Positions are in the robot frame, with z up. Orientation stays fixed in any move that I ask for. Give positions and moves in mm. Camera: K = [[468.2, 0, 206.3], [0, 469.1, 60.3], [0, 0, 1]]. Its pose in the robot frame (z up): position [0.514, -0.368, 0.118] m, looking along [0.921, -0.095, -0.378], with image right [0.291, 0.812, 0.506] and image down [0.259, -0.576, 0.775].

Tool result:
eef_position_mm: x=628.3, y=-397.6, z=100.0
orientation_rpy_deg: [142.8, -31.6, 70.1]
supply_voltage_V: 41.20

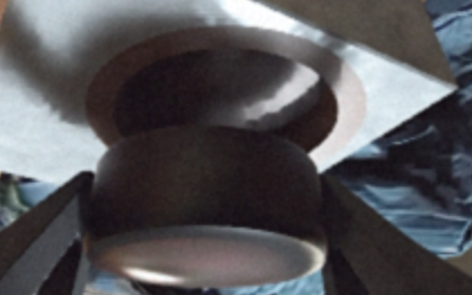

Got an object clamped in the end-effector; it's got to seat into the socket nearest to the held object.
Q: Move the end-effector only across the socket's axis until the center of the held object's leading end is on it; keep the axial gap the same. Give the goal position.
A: x=621.6, y=-390.2, z=100.3
